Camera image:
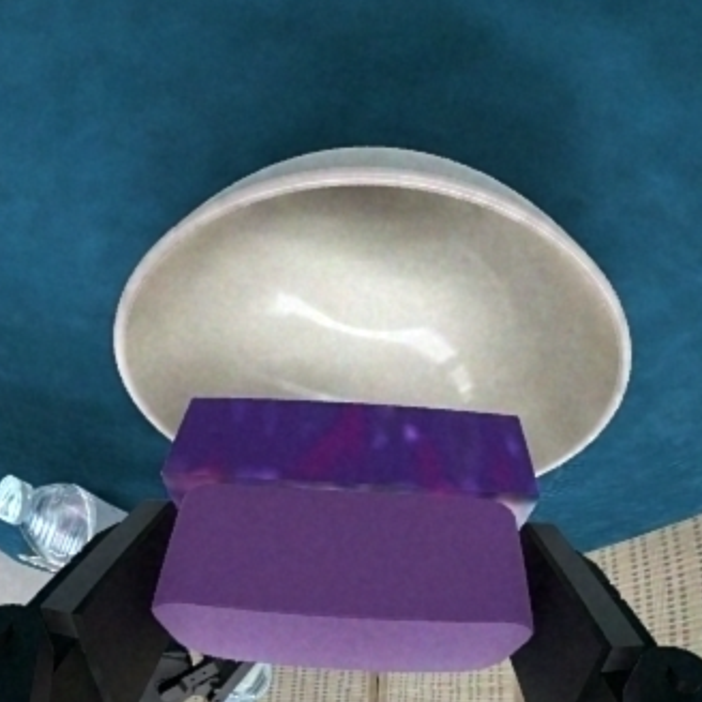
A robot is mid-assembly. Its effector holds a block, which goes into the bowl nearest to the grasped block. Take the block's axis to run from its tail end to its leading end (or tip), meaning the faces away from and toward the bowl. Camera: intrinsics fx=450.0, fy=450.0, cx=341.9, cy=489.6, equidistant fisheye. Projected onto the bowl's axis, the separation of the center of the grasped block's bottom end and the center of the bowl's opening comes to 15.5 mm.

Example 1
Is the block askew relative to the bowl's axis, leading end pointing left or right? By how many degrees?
left, 1°
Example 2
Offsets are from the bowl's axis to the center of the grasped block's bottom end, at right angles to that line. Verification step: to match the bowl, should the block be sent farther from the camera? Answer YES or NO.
YES
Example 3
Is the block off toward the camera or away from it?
toward
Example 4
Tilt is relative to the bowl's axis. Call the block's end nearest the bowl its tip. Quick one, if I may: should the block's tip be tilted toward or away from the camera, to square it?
Toward
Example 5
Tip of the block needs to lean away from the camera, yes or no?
No
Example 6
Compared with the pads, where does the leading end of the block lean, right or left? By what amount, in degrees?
0°
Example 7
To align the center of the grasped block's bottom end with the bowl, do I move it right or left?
right
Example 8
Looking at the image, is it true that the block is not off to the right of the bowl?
Yes
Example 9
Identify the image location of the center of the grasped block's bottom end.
(352, 460)
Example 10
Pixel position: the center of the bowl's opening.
(369, 411)
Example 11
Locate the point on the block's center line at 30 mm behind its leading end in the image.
(344, 596)
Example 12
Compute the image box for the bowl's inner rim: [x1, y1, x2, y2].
[122, 185, 619, 502]
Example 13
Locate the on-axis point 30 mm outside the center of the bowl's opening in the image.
(361, 537)
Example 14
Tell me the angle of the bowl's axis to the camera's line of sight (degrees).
57°
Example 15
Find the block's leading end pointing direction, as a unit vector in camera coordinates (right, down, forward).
[0.06, -0.79, 0.61]
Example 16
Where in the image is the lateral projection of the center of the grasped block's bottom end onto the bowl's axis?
(365, 472)
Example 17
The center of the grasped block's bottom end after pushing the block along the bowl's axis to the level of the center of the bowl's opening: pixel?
(356, 397)
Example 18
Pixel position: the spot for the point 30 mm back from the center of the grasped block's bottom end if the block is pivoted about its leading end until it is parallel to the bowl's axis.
(341, 608)
